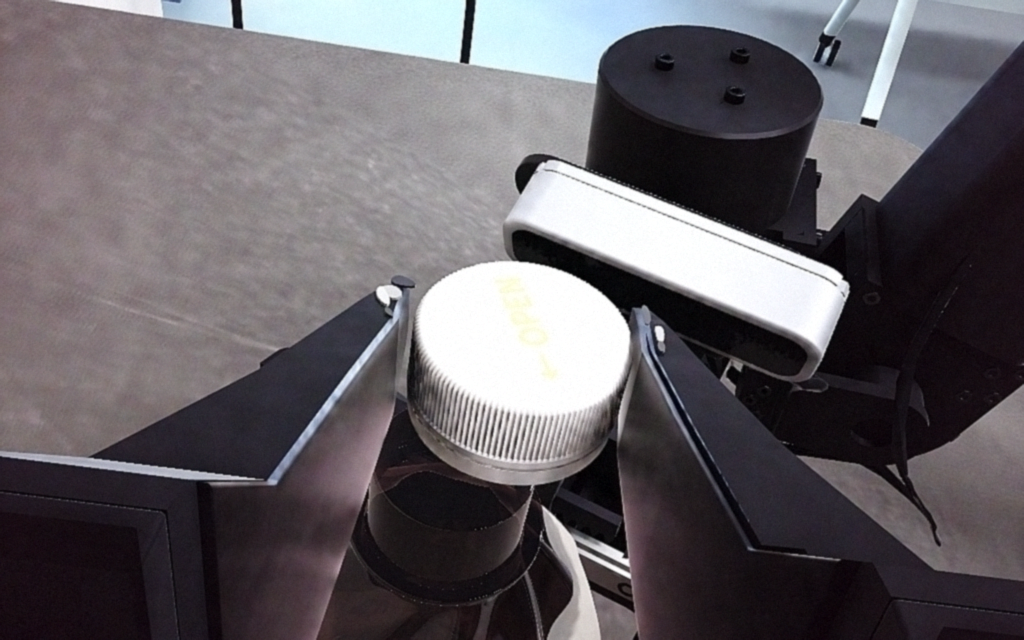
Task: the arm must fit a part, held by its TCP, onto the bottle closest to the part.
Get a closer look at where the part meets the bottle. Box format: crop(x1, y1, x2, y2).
crop(320, 250, 710, 640)
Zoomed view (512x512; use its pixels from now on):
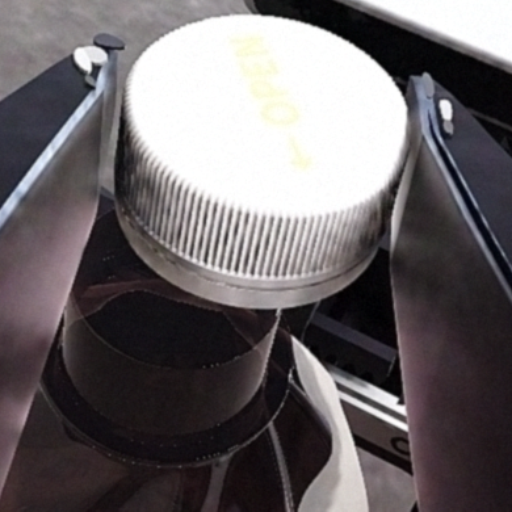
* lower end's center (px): (250, 201)
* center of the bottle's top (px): (177, 275)
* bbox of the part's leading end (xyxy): [113, 108, 383, 310]
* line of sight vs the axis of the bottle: 38°
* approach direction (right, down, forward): [-0.15, 0.72, 0.68]
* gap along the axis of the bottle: 9.3 mm
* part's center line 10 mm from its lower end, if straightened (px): (264, 138)
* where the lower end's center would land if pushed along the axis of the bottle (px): (237, 254)
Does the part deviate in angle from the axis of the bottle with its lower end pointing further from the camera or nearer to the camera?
nearer
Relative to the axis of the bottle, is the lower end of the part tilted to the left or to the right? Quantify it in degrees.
right, 1°
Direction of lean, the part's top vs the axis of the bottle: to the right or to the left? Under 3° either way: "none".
none
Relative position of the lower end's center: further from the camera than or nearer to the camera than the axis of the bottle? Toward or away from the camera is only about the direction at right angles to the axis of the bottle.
further
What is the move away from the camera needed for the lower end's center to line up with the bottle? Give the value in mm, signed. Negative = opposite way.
-4.7
